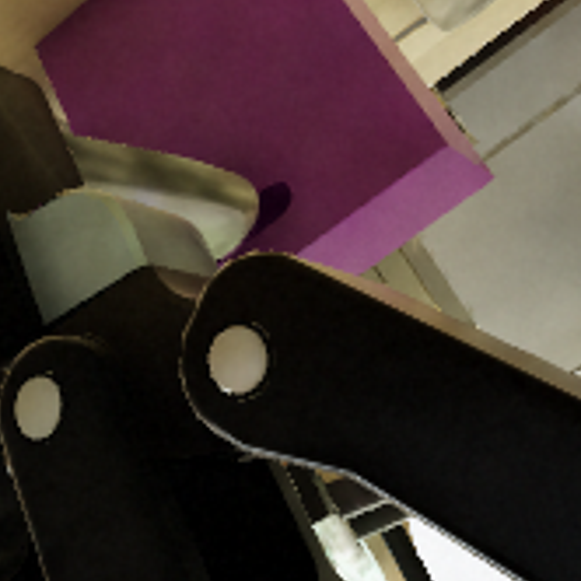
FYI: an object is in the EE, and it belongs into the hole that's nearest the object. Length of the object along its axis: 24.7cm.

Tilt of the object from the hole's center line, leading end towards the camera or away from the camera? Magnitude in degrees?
3° towards
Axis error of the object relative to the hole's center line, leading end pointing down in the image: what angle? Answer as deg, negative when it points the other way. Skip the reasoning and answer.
2
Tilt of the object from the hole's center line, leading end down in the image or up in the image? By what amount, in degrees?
2° down
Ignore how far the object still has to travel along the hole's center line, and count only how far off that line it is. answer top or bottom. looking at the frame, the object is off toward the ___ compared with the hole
bottom
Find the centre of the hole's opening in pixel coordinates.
(232, 232)
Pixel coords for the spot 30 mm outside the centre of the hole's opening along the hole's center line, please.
(137, 201)
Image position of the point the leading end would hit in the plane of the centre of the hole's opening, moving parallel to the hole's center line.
(232, 243)
